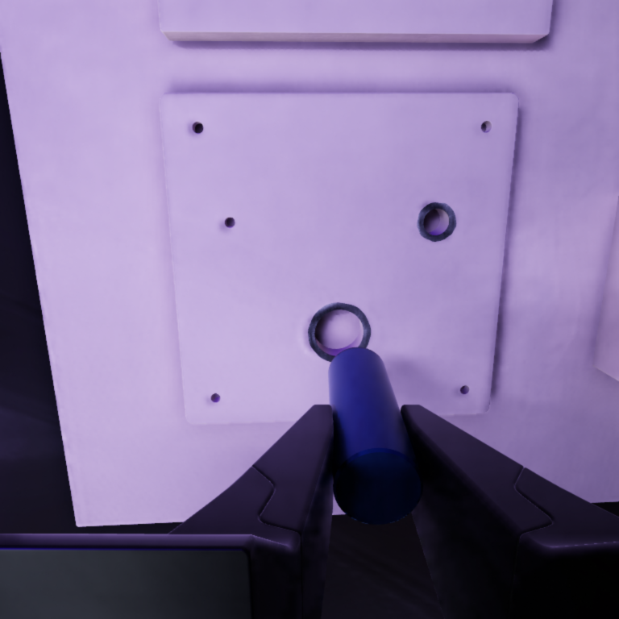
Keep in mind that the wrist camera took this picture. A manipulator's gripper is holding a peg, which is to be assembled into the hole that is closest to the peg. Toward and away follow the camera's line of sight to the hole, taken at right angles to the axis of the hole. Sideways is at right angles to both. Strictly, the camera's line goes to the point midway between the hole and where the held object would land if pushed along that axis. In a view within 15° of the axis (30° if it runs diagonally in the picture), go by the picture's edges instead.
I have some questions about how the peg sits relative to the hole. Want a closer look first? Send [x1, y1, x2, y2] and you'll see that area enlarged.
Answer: [280, 260, 520, 500]
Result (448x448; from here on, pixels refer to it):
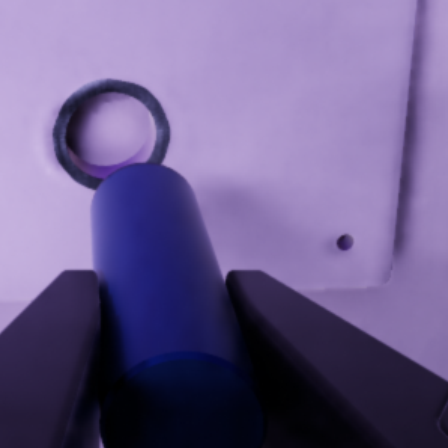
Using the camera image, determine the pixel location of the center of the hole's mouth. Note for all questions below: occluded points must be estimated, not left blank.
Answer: (111, 137)
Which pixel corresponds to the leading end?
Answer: (143, 211)
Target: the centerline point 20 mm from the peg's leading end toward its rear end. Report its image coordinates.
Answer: (156, 277)
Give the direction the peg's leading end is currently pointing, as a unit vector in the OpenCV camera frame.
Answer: [0.02, -0.28, 0.96]
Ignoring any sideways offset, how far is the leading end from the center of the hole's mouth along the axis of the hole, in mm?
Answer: 35 mm
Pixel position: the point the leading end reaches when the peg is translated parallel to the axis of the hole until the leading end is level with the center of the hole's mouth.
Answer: (114, 137)
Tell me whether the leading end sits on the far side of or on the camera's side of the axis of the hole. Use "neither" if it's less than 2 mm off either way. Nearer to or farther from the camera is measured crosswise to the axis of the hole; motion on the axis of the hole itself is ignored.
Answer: neither
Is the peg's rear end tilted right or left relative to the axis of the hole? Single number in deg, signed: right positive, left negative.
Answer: -5
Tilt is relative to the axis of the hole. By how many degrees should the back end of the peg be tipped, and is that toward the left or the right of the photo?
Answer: 5°, toward the right.
